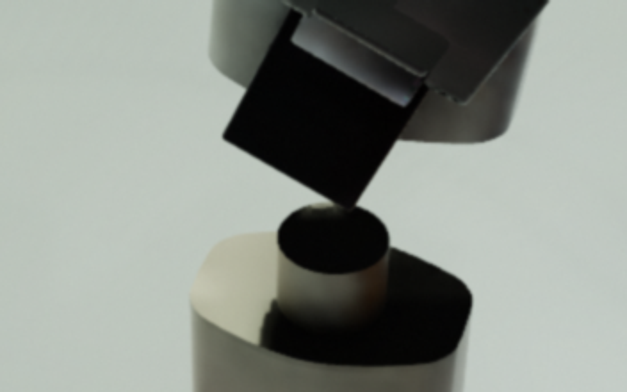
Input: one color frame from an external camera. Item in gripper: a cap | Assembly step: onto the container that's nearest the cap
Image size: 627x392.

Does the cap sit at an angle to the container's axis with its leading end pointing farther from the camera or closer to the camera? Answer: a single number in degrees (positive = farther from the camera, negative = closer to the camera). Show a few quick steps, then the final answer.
If it were straight, the cap would be seen about 55° from end-on
It's seen about 53° from end-on
Its top leans 55 - 53 = 2° closer to the camera, so its leading end points farther from the camera
So: 2
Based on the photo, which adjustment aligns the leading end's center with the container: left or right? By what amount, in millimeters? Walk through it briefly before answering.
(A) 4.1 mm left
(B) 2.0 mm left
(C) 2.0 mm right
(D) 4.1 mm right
Leading end at [366, 66], container at [333, 237]
Gap along the axis ≈ 35.3 mm
Pushed straight on, it lands at [358, 251]
Its miss has a component of 25.9 px right
Scale that way ≈ 6.3 px/mm
Offset = 25.9 / 6.3 = 4.1 mm
So: A
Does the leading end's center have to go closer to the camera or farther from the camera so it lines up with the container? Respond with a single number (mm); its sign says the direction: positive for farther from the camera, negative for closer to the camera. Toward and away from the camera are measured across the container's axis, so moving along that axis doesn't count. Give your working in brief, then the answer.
Leading end at [366, 66], container at [333, 237]
Gap along the axis ≈ 35.3 mm
Pushed straight on, it lands at [358, 251]
Its miss has a component of 12.9 px closer to the camera
Scale that way ≈ 4.09 px/mm
Offset = 12.9 / 4.09 = 3.2 mm
So: 3.2
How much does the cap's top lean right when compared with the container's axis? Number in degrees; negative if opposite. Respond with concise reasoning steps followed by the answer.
Leading end at [366, 66]
10 mm back along its center line: [376, 9]
If it were straight, that would be at [369, 7]
The difference has a component of 7.2 px right
At about 7.06 px/mm, that's 7.2 / 7.06 = 1.0 mm
Its top leans asin(1.0 / 10) = 6° that way, so its leading end points left
So: 6
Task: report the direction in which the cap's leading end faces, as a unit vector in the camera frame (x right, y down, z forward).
[-0.12, 0.69, 0.71]
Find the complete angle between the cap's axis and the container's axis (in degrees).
6°
